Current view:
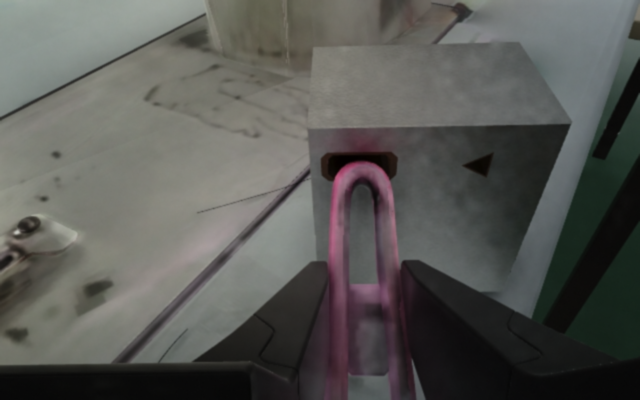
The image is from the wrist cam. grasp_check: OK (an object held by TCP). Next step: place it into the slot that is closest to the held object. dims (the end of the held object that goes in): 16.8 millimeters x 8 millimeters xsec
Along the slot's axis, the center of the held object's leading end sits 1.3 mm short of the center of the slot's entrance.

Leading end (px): (360, 165)
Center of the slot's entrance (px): (358, 167)
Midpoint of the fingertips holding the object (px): (357, 282)
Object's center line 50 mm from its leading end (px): (367, 355)
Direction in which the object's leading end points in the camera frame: [0.01, -0.89, 0.45]
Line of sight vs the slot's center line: 39.8°
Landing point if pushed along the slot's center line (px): (360, 162)
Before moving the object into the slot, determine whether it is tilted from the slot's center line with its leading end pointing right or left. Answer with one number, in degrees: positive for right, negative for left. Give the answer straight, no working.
1.2
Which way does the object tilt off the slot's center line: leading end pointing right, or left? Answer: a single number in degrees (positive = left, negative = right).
-1.2
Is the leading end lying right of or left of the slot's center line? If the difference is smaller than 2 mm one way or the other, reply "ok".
ok
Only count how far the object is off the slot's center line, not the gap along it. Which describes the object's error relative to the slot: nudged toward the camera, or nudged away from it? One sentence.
It's nudged toward the camera.
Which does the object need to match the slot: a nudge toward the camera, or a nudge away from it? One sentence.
It needs a nudge away from the camera.
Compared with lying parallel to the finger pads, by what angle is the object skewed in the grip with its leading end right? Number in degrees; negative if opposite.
1.2
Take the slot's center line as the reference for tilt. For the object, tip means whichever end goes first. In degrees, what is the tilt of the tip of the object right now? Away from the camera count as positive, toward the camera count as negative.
-19.4°
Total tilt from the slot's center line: 19.4°
